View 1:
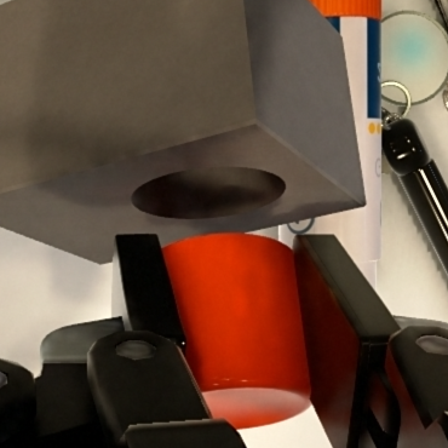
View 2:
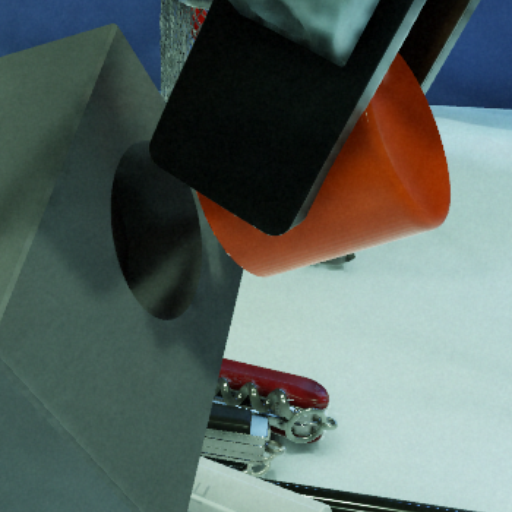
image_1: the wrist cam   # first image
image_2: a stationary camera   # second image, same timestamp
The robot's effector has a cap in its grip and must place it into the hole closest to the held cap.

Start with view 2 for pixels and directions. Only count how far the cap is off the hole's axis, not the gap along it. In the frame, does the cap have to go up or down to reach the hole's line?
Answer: It has to go down in the frame.
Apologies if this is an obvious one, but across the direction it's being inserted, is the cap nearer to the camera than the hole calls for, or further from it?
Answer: nearer
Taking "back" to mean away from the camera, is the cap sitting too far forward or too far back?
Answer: too far forward
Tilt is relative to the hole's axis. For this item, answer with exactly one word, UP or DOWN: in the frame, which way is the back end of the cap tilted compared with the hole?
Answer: UP
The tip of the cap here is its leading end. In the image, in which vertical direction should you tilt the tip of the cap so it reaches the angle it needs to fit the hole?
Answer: Up
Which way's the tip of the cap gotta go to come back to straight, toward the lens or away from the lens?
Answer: Toward
